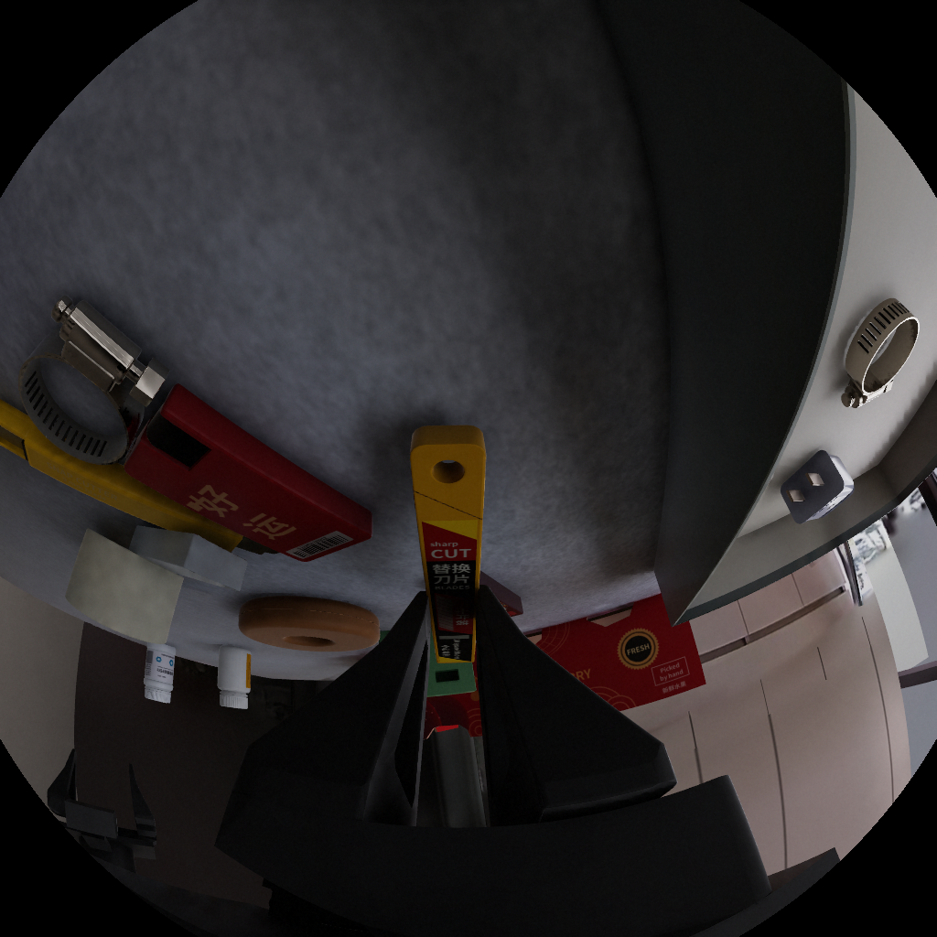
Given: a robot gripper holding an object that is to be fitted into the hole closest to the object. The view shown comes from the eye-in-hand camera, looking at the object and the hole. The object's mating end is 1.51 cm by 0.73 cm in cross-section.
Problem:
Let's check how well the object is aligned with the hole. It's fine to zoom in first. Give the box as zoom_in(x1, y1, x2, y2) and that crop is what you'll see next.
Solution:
zoom_in(400, 580, 530, 710)
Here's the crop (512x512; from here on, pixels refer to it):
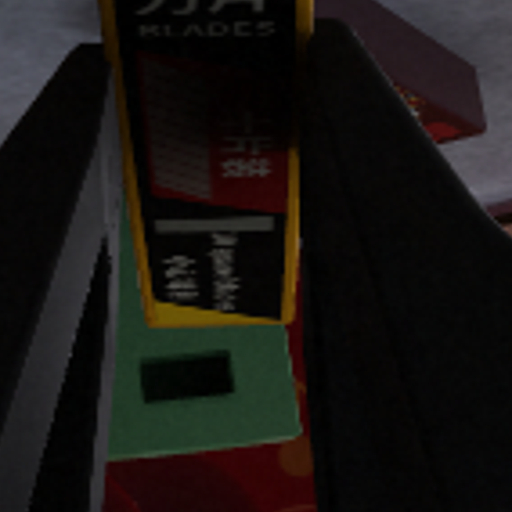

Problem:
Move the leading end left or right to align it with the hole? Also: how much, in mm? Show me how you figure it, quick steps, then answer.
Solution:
Leading end at (218, 296), hole at (186, 376)
Gap along the axis ≈ 110.0 mm
Pushed straight in, it lands at (186, 379)
Its miss has a component of 0.2 px right
Scale that way ≈ 5.79 px/mm
Offset = 0.2 / 5.79 = 0.0 mm
Answer: 0.0 mm

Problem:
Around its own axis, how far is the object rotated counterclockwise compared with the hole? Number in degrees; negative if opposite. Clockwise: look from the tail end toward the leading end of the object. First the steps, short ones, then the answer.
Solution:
Across its leading end, its midline runs from (145, 297) to (291, 294)
Matched to the hole, that would run from (145, 304) to (290, 287)
So it's rolled about 6° clockwise
Answer: -6

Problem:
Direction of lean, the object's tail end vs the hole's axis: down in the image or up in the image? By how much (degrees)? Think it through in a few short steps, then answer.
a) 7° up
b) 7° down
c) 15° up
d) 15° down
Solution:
Leading end at (218, 296)
50 mm back along its center line: (207, 42)
If it were straight, that would be at (253, 203)
The difference has a component of 165.9 px up in the image
At about 12.8 px/mm, that's 165.9 / 12.8 = 13.0 mm
Its tail end leans asin(13.0 / 50) = 15° that way, so its leading end points down in the image
Answer: c

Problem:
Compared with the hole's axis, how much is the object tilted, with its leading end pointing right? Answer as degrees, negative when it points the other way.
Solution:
4

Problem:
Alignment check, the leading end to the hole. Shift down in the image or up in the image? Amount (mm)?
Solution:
0.7 mm up

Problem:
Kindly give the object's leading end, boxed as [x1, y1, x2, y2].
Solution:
[145, 263, 293, 329]

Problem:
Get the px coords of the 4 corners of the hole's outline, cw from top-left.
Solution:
(137, 358), (229, 348), (235, 393), (143, 403)

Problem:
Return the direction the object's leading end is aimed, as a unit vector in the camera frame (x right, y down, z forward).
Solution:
[-0.01, 0.79, 0.62]
